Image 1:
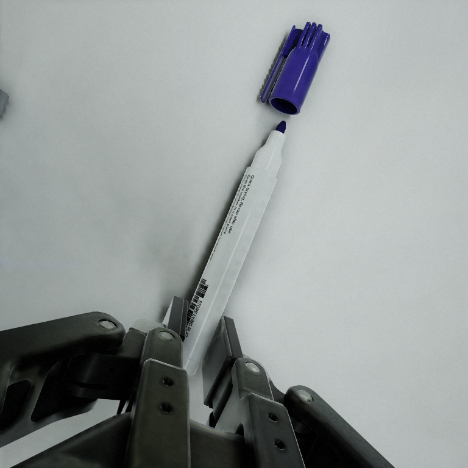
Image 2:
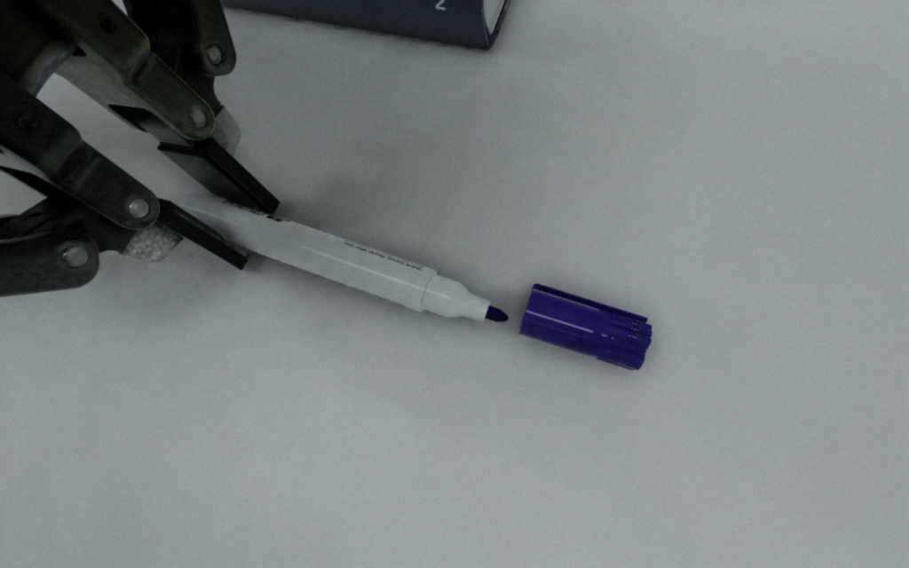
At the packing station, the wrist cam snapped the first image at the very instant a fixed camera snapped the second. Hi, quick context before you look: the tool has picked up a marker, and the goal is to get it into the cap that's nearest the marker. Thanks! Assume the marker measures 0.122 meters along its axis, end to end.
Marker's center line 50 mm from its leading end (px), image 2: [370, 270]
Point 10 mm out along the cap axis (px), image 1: [275, 125]
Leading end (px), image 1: [284, 120]
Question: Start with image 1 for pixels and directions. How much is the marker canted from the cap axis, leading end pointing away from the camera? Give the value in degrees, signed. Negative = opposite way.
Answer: 5
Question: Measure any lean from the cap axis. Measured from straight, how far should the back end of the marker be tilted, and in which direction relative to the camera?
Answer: 5°, away from the camera
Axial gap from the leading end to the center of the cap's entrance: 4.7 mm
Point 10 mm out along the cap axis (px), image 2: [496, 302]
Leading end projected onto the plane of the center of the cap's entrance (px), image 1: [288, 111]
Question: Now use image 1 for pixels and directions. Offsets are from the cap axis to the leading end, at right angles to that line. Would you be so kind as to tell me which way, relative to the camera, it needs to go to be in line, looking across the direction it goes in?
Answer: Toward the camera
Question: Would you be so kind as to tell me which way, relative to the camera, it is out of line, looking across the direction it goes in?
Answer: Away from the camera
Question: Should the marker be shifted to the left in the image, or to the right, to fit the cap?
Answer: It should be shifted to the left.
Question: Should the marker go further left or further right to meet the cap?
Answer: left
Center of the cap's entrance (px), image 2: [525, 311]
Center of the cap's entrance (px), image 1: [284, 106]
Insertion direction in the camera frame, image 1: [0.39, -0.92, 0.04]
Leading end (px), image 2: [508, 319]
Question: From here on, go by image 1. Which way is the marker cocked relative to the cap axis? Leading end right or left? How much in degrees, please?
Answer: Left, 1 degree
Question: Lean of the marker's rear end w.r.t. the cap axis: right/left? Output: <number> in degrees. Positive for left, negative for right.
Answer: -1
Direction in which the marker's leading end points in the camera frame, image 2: [0.94, 0.32, -0.12]
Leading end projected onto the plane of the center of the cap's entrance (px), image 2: [522, 323]
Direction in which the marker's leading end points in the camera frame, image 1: [0.38, -0.92, 0.13]
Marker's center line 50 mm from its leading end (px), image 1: [244, 216]
